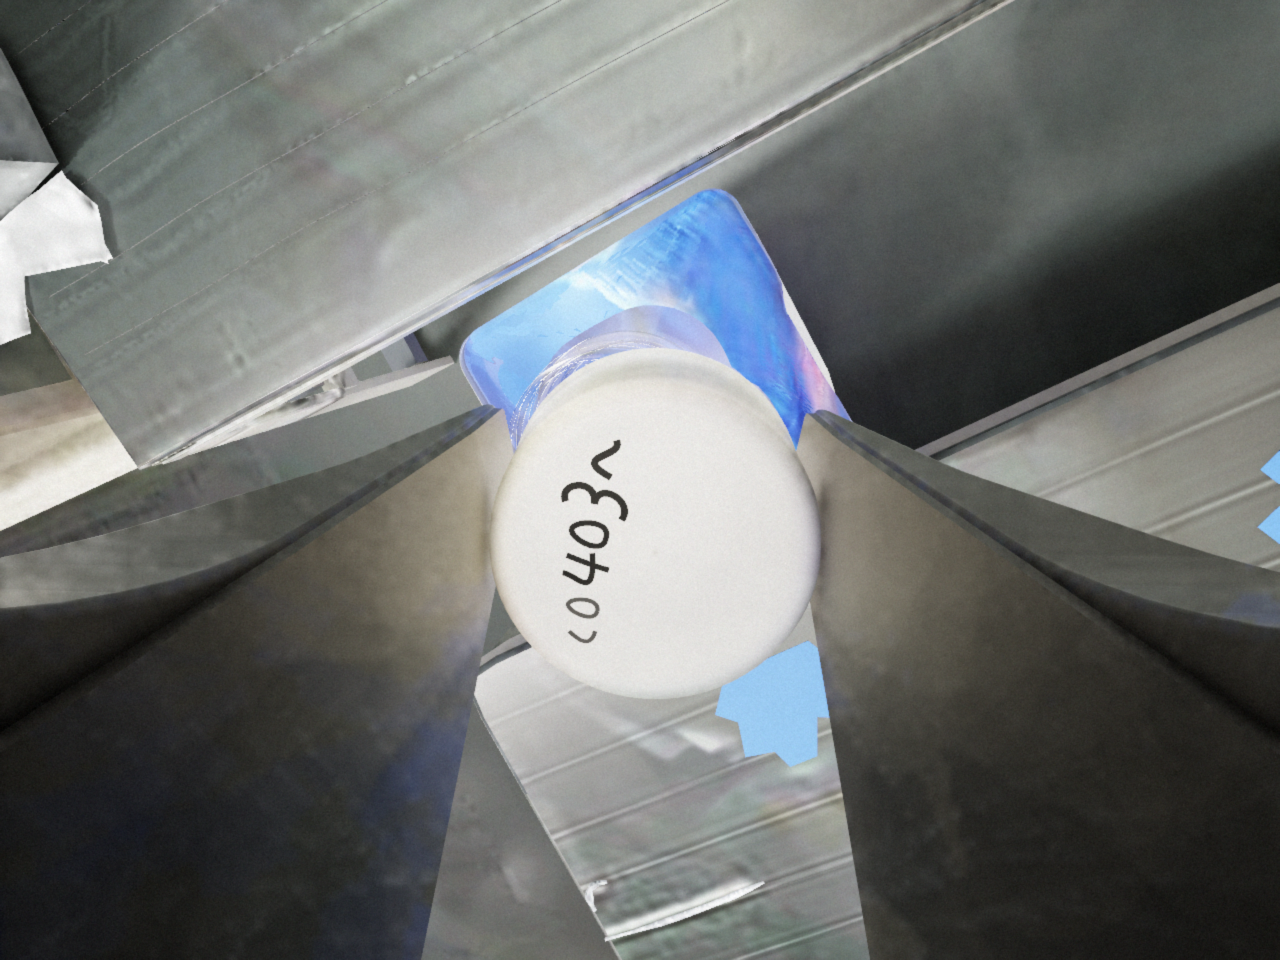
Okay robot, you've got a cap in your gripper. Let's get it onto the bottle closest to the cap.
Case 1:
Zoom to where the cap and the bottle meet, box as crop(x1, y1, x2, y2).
crop(410, 90, 1090, 770)
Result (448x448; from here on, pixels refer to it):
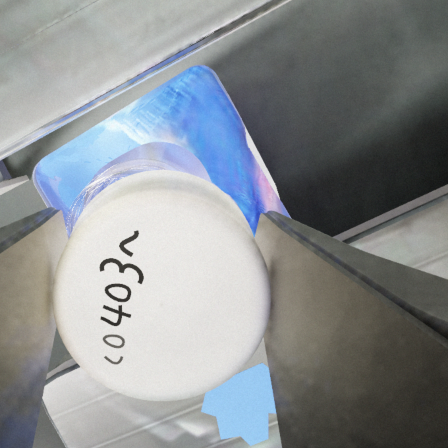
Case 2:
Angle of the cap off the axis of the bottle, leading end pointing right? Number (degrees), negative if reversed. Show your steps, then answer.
Leading end at [161, 263]
20 mm back along its center line: [161, 294]
If it were straight, that would be at [145, 290]
The difference has a component of 16.0 px right
At about 5.41 px/mm, that's 16.0 / 5.41 = 3.0 mm
Its rear end leans asin(3.0 / 20) = 9° that way, so its leading end points left
=> -9
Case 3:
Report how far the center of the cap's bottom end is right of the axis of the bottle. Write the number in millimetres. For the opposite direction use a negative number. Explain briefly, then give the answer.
Leading end at [161, 263], bottle at [122, 235]
Gap along the axis ≈ 29.5 mm
Pushed straight on, it lands at [178, 236]
Its miss has a component of 56.1 px right
Scale that way ≈ 3.69 px/mm
Offset = 56.1 / 3.69 = 15.2 mm
=> 15.2
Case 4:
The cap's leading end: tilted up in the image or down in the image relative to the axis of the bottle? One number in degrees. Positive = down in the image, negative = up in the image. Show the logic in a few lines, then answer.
Leading end at [161, 263]
20 mm back along its center line: [161, 294]
If it were straight, that would be at [145, 290]
The difference has a component of 3.4 px down in the image
At about 5.24 px/mm, that's 3.4 / 5.24 = 0.6 mm
Its rear end leans asin(0.6 / 20) = 2° that way, so its leading end points up in the image
=> -2
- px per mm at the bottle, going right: 3.6
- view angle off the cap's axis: 16 degrees
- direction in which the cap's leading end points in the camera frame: [0.02, -0.27, 0.96]
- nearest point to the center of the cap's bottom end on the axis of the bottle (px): [93, 261]
